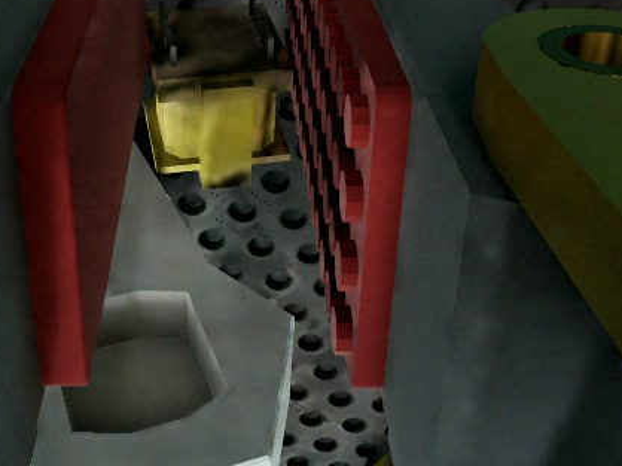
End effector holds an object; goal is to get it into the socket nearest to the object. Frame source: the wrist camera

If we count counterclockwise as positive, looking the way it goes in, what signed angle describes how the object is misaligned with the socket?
-9°
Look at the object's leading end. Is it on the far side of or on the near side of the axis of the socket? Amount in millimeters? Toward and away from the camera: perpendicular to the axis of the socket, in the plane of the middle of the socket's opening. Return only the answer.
Far side, 4 mm
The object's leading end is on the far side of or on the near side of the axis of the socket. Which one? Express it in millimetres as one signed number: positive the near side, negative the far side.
-4
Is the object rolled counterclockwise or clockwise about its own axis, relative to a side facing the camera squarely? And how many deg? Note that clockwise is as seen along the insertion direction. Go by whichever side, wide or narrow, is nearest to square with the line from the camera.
Counterclockwise, 10 degrees
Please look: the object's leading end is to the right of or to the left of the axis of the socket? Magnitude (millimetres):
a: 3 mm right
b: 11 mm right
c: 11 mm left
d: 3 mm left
b
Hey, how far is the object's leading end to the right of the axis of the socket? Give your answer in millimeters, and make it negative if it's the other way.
11
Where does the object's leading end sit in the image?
[213, 141]
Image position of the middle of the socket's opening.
[134, 356]
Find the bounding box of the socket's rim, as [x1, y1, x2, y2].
[47, 290, 225, 433]
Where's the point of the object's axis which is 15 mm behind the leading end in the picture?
[214, 31]
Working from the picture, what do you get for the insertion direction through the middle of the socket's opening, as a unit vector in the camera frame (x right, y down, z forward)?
[0.01, 0.82, 0.57]
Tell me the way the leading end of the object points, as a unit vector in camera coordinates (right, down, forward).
[0.00, 0.83, 0.56]
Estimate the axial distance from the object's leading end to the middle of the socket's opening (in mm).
33 mm
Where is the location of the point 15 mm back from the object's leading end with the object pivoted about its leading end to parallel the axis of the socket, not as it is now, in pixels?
[213, 31]
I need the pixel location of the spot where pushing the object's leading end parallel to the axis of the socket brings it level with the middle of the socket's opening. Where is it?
[214, 328]
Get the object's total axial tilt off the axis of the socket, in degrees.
1 degree
